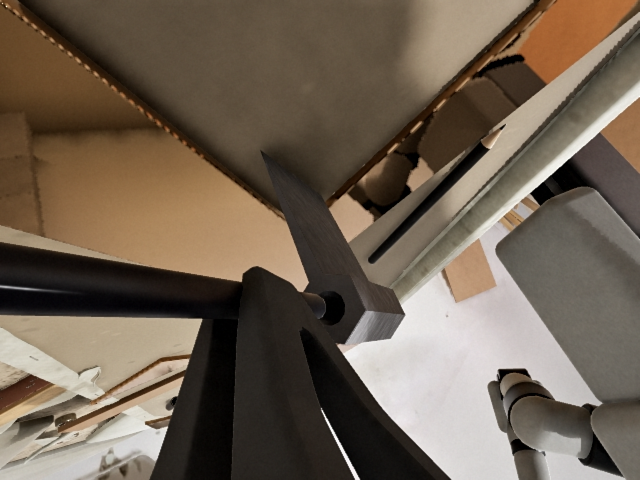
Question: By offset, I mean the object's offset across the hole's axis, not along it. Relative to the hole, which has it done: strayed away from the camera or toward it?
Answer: toward
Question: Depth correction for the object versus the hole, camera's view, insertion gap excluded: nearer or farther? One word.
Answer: farther
